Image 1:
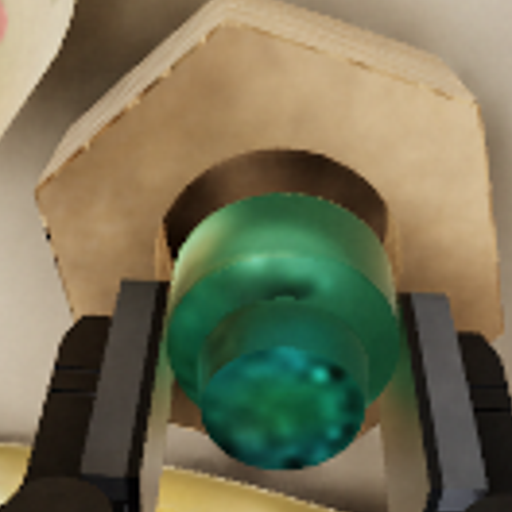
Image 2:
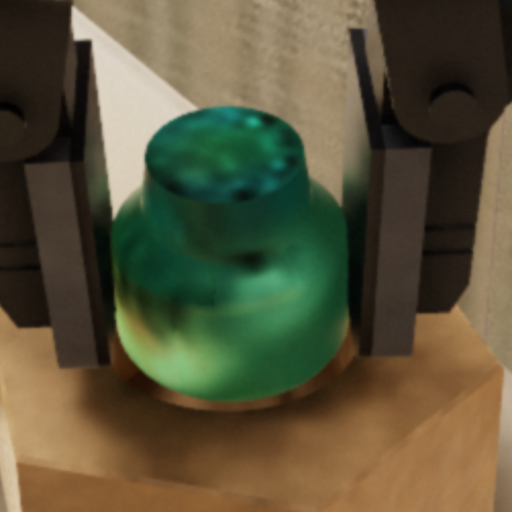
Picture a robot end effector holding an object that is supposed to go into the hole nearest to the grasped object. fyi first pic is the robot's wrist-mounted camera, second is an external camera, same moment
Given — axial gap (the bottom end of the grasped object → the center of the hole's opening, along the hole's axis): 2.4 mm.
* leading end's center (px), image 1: (283, 284)
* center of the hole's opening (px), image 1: (278, 266)
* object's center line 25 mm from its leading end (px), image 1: (281, 396)
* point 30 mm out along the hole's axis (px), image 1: (286, 371)
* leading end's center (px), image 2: (232, 318)
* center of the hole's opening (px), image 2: (227, 325)
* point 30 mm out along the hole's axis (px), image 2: (223, 132)
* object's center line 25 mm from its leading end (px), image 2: (224, 172)
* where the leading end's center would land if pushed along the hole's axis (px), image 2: (232, 332)
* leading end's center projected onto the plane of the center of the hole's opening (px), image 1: (282, 277)
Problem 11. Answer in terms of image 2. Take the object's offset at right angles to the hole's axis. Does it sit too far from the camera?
No.
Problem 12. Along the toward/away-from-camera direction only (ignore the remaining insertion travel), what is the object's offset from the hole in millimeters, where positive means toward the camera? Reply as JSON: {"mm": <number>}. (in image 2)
{"mm": 1.8}
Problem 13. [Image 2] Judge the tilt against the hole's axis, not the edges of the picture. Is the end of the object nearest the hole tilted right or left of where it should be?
right
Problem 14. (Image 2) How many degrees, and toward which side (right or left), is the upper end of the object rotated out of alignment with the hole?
2° to the left
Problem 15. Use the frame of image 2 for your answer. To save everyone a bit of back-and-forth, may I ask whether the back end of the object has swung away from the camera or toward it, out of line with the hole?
Toward
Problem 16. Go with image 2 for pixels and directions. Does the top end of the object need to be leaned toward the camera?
No
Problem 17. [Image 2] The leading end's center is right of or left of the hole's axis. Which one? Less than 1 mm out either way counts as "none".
none
